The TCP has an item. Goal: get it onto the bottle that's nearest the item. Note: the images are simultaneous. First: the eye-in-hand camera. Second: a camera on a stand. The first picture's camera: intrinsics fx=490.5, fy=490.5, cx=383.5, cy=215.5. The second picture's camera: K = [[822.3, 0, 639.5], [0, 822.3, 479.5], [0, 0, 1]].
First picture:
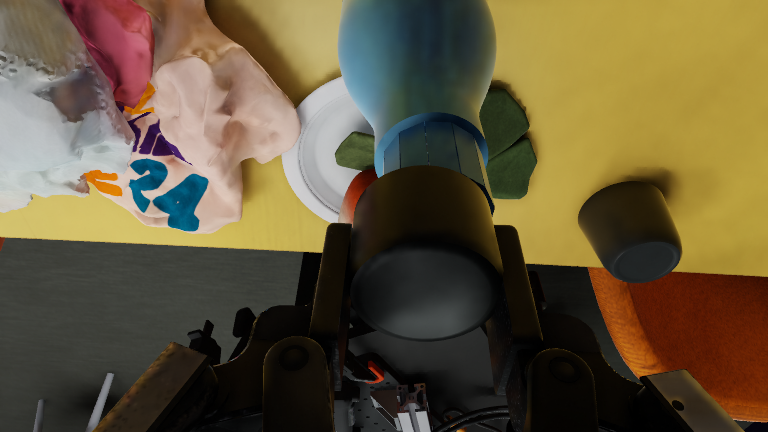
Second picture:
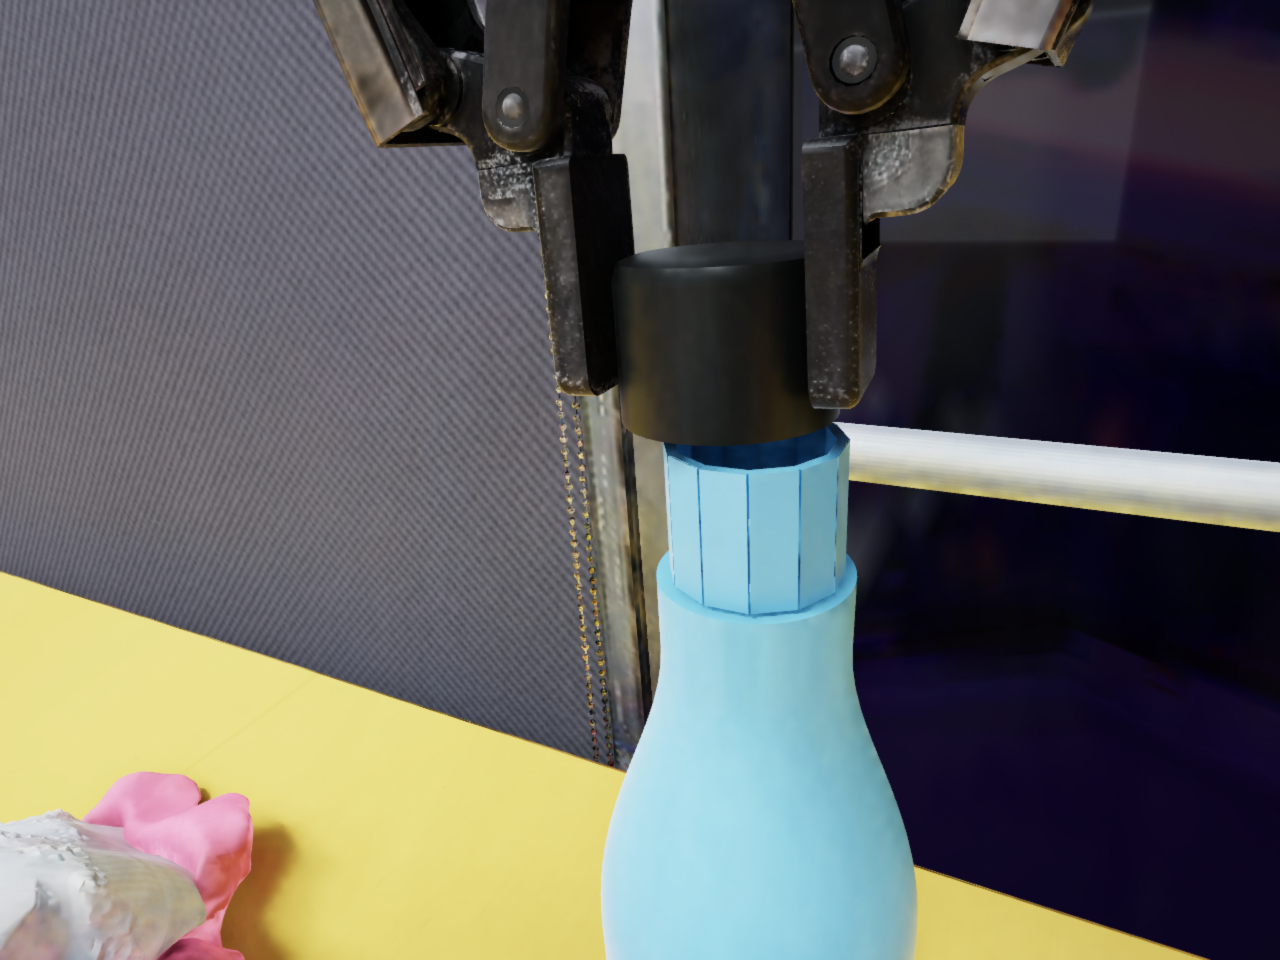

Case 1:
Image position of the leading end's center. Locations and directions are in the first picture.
x=421, y=221
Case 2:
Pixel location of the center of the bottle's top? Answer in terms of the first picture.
x=437, y=216
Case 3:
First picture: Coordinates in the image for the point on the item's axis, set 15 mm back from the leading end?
x=422, y=259
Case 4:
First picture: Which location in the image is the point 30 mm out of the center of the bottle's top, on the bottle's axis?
x=447, y=300
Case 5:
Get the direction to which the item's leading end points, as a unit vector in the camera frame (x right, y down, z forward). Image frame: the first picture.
[0.04, -0.63, 0.77]
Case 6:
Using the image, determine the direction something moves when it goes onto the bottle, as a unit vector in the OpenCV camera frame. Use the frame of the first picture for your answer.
[0.01, -0.67, 0.74]
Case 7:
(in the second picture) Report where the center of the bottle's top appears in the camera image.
x=754, y=438
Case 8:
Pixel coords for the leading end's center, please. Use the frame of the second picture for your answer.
x=729, y=414
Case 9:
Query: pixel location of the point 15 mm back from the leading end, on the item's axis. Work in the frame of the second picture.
x=725, y=327
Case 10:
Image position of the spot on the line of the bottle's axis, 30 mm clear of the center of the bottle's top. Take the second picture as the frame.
x=752, y=260
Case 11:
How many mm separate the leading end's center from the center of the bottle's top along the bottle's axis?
3.6 mm
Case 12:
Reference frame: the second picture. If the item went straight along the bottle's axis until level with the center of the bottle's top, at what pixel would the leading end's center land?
x=729, y=433
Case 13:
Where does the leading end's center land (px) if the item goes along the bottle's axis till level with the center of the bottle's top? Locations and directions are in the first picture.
x=420, y=212
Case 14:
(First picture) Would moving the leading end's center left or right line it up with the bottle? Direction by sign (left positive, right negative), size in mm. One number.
-4.6
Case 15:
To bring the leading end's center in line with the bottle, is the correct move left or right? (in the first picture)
Right
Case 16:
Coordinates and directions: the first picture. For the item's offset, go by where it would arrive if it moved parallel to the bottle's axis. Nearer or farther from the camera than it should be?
nearer
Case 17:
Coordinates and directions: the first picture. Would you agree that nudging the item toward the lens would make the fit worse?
Yes
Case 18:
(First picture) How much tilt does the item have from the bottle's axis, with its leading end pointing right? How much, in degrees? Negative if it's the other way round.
1
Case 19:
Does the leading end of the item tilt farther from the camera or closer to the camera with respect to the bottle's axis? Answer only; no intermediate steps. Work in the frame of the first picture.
Farther
